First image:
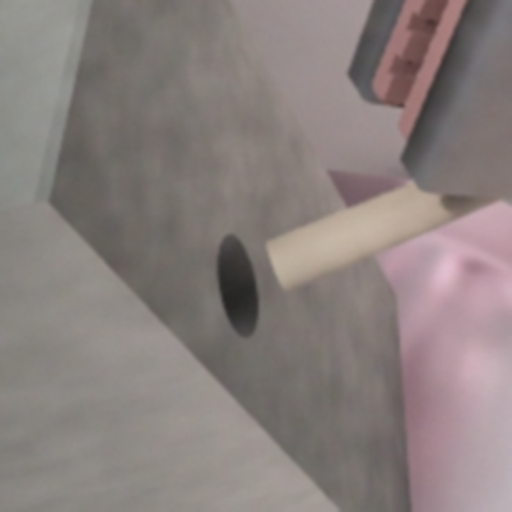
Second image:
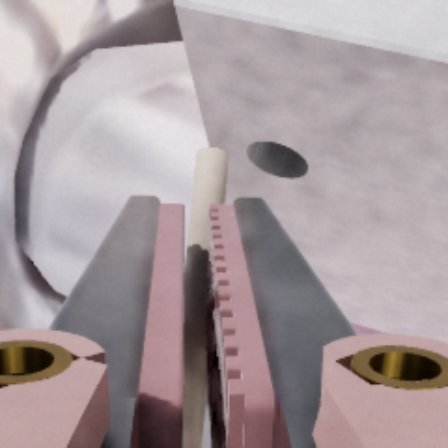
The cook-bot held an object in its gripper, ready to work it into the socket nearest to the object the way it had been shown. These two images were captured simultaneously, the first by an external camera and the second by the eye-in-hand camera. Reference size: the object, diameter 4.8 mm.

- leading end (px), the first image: (276, 267)
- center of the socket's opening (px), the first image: (238, 285)
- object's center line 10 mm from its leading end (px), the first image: (390, 219)
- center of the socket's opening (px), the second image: (277, 160)
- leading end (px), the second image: (212, 155)
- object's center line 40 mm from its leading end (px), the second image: (185, 428)
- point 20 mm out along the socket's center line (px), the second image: (235, 274)
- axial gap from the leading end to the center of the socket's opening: 7.5 mm
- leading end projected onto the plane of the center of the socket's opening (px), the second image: (229, 111)
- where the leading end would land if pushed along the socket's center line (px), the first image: (186, 291)
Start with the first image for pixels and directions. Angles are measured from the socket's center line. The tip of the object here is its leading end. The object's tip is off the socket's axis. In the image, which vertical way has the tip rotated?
Down
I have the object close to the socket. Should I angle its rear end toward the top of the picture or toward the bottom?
Bottom
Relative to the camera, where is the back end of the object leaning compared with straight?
Away from the camera
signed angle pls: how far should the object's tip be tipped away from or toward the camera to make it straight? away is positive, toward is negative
+11°
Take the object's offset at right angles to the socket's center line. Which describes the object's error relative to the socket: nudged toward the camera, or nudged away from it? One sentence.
It's nudged toward the camera.
